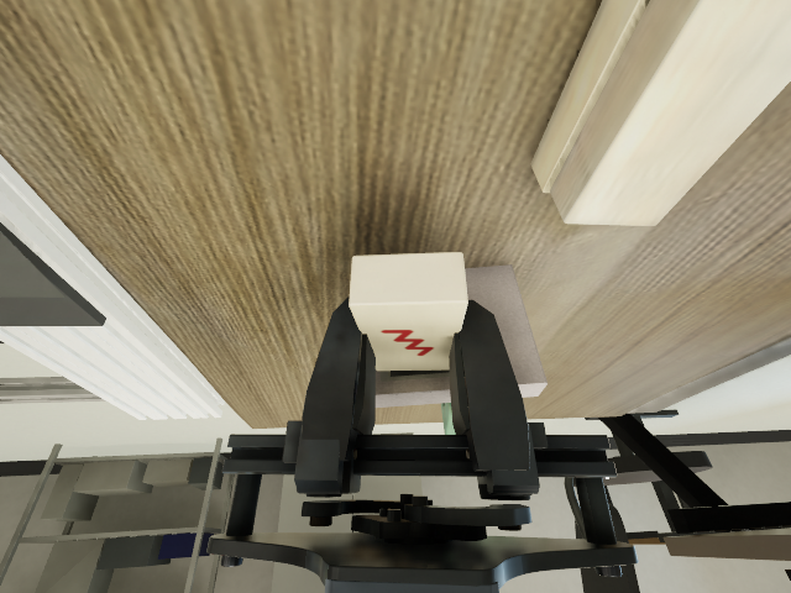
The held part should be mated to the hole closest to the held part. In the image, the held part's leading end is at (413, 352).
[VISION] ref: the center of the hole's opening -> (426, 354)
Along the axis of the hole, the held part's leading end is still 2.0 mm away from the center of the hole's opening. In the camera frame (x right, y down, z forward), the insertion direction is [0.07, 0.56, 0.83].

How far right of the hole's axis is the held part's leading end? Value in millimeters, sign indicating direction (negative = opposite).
-5.2
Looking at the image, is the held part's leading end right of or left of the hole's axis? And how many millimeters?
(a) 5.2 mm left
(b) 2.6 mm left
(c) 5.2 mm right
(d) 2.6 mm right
a
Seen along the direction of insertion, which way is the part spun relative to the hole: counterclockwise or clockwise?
It's spun clockwise.
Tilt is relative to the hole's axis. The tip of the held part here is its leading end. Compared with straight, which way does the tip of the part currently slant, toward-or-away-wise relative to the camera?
Away from the camera
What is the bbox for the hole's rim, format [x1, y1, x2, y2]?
[387, 333, 468, 376]
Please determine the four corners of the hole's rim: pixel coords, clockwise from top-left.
(387, 339), (461, 333), (468, 371), (388, 376)
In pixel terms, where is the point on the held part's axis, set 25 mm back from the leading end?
(411, 329)
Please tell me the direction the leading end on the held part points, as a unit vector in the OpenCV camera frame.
[0.06, 0.45, 0.89]
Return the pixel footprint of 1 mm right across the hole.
2.5
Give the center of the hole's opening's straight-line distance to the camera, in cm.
14.7 cm
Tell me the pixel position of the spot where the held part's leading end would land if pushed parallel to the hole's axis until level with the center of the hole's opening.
(413, 354)
